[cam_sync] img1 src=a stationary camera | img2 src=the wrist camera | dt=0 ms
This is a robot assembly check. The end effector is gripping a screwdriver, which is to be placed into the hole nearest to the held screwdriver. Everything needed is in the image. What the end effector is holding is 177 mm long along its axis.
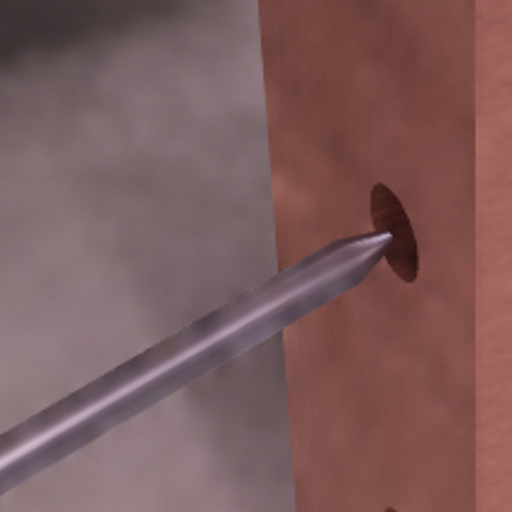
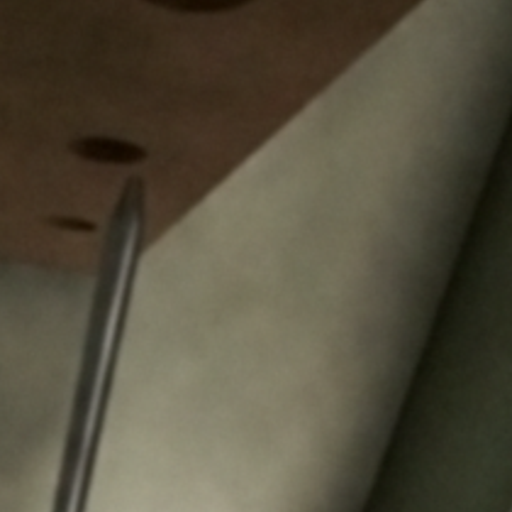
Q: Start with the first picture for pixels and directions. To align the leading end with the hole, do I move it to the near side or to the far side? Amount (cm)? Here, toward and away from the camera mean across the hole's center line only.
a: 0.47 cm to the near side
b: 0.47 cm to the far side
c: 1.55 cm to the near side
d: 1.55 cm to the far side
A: b
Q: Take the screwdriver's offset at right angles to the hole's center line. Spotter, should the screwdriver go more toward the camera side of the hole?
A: No
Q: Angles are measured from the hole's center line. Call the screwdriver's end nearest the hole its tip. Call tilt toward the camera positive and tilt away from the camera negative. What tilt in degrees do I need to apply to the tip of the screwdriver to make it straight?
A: -5°
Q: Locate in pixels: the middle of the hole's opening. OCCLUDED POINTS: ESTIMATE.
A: (393, 233)
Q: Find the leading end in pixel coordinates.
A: (389, 236)
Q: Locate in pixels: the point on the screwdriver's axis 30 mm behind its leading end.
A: (94, 414)
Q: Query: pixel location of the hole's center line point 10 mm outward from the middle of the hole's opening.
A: (296, 268)
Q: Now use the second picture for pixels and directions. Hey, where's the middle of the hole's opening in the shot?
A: (106, 151)
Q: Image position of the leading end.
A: (136, 175)
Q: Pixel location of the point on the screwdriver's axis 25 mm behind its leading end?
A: (84, 428)
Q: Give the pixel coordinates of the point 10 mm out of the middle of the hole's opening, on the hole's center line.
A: (82, 261)
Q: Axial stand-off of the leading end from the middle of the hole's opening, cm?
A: 0.23 cm
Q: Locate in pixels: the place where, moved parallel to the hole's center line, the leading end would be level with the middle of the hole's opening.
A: (142, 148)
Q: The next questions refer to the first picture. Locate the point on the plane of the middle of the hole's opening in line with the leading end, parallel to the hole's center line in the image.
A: (412, 228)
